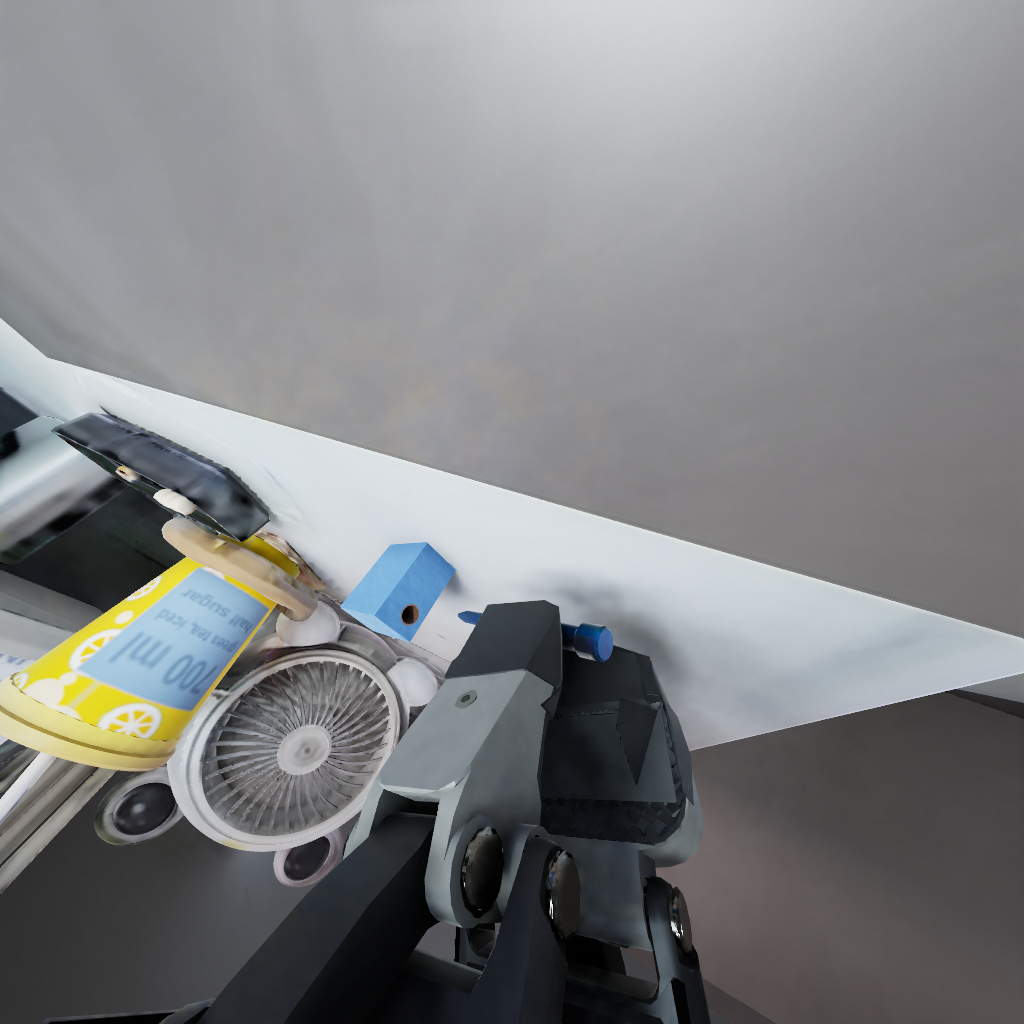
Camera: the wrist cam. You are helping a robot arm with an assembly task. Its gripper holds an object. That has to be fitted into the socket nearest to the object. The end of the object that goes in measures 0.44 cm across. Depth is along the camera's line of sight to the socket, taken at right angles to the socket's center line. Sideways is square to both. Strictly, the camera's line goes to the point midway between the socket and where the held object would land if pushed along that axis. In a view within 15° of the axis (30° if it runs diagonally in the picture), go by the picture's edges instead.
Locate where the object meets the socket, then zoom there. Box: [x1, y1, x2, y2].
[380, 530, 490, 640]
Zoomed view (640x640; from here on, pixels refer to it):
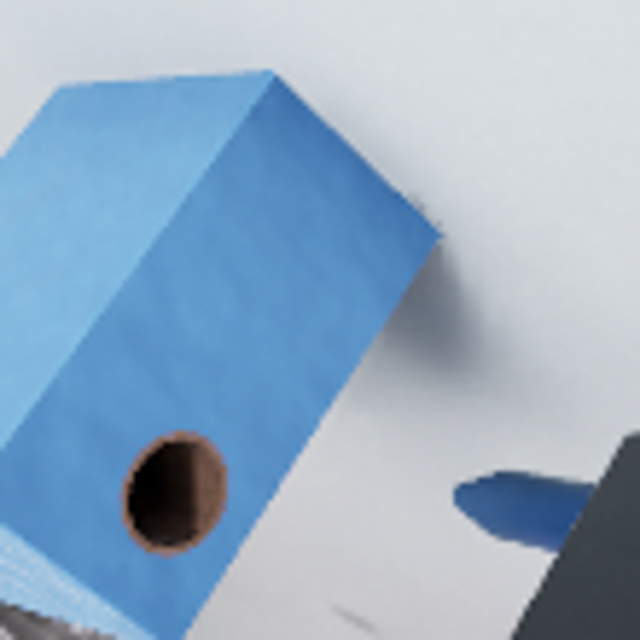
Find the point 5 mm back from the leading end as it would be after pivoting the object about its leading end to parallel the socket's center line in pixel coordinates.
[515, 505]
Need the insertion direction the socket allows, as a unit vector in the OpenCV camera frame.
[-0.72, 0.10, 0.69]
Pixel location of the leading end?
[462, 495]
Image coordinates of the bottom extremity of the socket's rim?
[161, 547]
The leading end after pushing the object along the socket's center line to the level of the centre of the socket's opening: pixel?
[206, 451]
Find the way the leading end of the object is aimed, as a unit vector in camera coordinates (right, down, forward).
[-0.72, 0.08, 0.69]
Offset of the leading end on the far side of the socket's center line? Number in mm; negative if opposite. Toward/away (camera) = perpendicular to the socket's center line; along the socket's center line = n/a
1.5
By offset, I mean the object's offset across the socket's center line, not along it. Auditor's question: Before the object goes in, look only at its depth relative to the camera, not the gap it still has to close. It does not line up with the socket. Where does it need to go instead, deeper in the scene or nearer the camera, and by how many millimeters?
Nearer the camera, 1.5 mm
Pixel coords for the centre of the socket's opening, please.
[175, 493]
